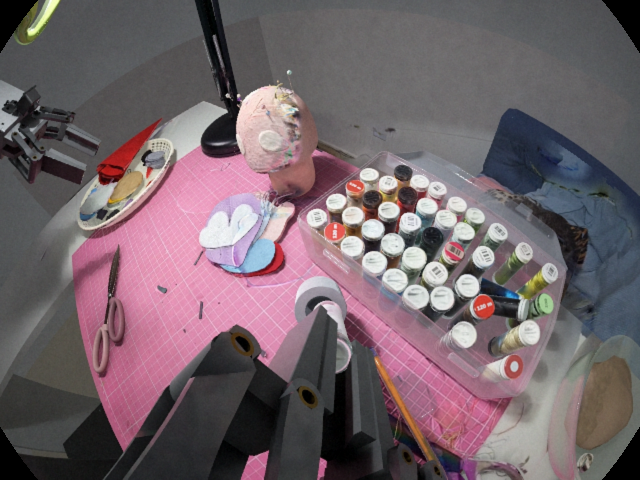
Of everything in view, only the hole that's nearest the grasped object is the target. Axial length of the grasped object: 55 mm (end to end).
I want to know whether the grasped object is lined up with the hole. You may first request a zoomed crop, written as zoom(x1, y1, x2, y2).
zoom(280, 260, 380, 360)
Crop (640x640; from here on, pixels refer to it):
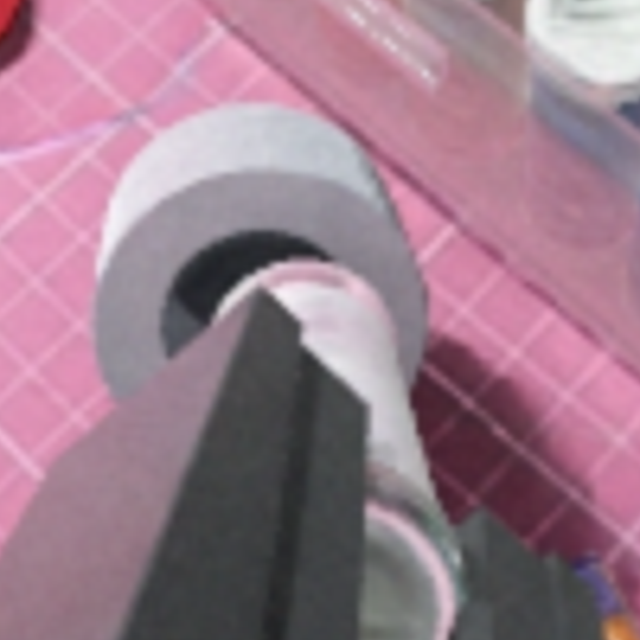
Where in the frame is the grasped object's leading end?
(302, 352)
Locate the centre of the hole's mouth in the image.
(260, 327)
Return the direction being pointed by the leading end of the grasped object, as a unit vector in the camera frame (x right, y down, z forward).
[-0.02, -0.03, 1.00]
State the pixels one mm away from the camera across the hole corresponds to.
8.7
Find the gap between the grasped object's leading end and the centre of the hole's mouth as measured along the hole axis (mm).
8.3 mm
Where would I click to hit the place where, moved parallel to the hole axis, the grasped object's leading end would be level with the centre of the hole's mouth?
(297, 322)
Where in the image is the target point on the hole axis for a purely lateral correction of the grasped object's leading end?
(264, 357)
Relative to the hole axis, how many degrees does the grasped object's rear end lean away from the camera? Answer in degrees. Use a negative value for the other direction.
-4
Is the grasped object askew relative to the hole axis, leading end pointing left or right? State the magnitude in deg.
0°
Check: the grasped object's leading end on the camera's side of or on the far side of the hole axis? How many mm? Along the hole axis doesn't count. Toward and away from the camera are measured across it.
0.0 mm
